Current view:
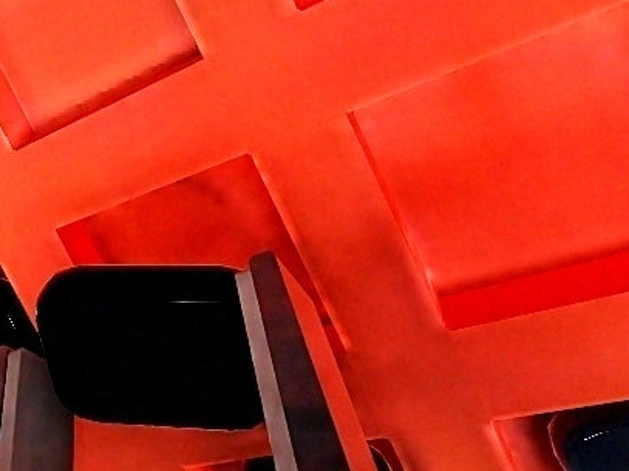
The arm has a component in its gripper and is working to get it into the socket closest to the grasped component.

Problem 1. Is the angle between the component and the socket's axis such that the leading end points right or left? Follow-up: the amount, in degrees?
left, 12 degrees
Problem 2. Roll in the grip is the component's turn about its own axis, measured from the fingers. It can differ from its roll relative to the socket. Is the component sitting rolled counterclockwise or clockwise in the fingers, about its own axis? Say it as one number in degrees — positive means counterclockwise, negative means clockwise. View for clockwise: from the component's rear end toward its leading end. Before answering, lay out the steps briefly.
Across its leading end, its midline runs from (57, 326) to (271, 332)
Square in the fingers, that would run from (72, 356) to (260, 297)
So it's rolled about 24° clockwise
Answer: -24
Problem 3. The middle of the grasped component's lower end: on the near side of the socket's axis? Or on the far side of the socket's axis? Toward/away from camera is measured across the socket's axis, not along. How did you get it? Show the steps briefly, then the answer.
Leading end at (160, 329), socket at (191, 287)
Gap along the axis ≈ 20.6 mm
Pushed straight in, it lands at (184, 275)
Its miss has a component of 7.5 px to the near side
Scale that way ≈ 3.83 px/mm
Offset = 7.5 / 3.83 = 2.0 mm
Answer: near side
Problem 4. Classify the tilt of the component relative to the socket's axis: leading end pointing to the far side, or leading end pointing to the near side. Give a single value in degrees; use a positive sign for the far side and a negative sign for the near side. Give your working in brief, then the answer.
Leading end at (160, 329)
10 mm back along its center line: (153, 372)
If it were straight, that would be at (144, 362)
The difference has a component of 5.6 px to the far side
At about 4.59 px/mm, that's 5.6 / 4.59 = 1.2 mm
Its rear end leans asin(1.2 / 10) = 7° that way, so its leading end points to the near side
Answer: -7
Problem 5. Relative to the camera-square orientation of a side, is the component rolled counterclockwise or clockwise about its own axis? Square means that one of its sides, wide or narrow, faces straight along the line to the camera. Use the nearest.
counterclockwise
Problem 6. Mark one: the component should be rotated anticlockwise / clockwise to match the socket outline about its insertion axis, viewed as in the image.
anticlockwise
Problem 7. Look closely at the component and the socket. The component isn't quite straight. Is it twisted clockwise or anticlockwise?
clockwise
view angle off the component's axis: 46 degrees
